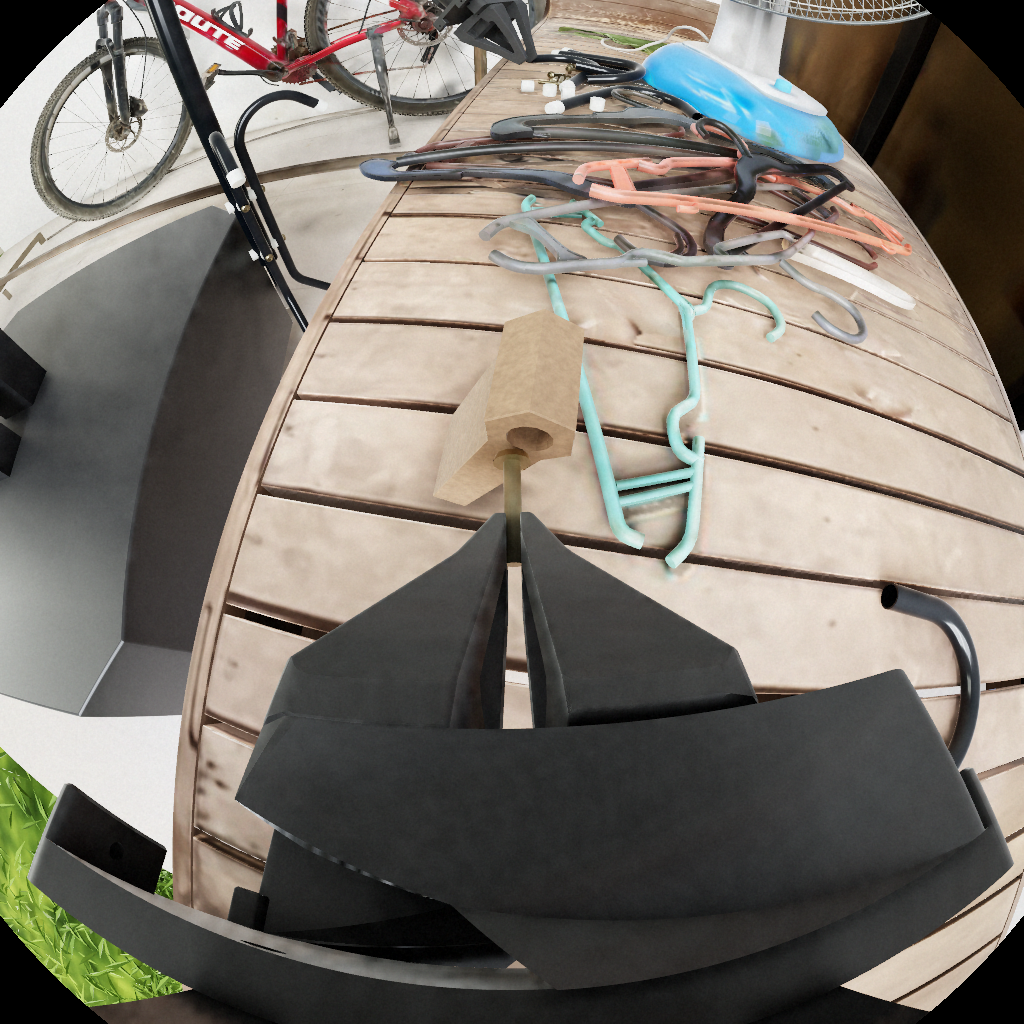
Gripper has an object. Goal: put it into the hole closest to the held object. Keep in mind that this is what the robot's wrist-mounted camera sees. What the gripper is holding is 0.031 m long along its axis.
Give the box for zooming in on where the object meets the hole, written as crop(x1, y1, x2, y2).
crop(400, 350, 640, 590)
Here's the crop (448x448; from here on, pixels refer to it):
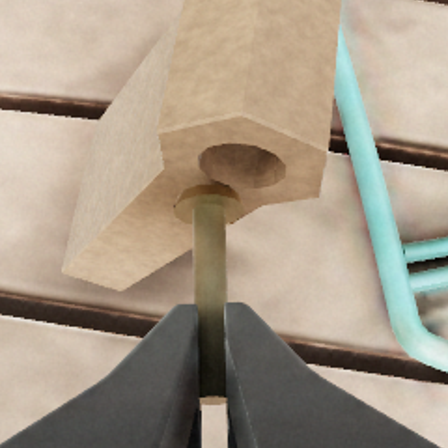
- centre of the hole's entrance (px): (242, 166)
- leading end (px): (208, 192)
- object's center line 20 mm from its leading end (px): (211, 322)
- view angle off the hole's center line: 61°
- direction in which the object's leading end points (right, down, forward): [-0.02, -0.93, 0.36]
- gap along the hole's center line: 1 mm
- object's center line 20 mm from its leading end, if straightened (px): (187, 321)
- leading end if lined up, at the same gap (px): (241, 170)
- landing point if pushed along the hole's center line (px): (209, 188)
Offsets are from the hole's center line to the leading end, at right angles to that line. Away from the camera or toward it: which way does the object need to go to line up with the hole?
toward
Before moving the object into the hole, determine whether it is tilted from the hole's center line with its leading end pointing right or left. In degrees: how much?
9° left
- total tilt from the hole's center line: 9°
